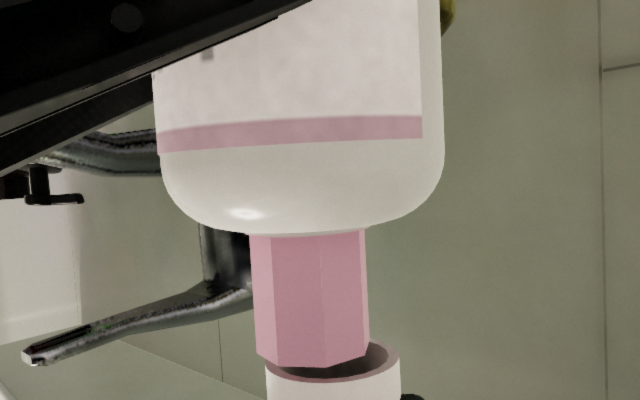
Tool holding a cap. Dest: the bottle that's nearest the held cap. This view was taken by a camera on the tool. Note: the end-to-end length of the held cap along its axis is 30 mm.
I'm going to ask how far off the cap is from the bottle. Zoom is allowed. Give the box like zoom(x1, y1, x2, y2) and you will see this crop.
zoom(200, 160, 440, 400)
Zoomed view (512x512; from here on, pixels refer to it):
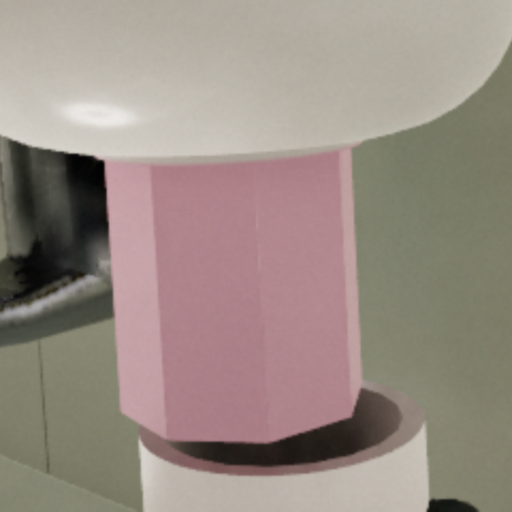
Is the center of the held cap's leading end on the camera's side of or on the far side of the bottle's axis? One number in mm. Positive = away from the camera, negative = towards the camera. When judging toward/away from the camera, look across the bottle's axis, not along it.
8
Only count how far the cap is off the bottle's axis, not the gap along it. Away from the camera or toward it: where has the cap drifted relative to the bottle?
Away from it
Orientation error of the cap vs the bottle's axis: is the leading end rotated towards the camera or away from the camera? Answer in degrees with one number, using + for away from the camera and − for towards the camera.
1.2
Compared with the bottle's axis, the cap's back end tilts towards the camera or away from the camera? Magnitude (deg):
1.2° towards
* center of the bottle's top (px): (244, 398)
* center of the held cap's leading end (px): (281, 419)
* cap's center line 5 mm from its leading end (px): (284, 478)
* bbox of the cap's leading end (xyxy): [138, 374, 424, 476]
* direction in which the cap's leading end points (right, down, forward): [-0.06, -1.00, -0.05]
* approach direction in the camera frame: [-0.06, -1.00, -0.07]
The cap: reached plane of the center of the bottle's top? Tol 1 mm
no
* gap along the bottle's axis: 5 mm
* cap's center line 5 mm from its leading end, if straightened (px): (284, 477)
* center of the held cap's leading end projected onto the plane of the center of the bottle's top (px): (278, 364)
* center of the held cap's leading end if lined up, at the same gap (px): (248, 457)
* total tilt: 1.2°
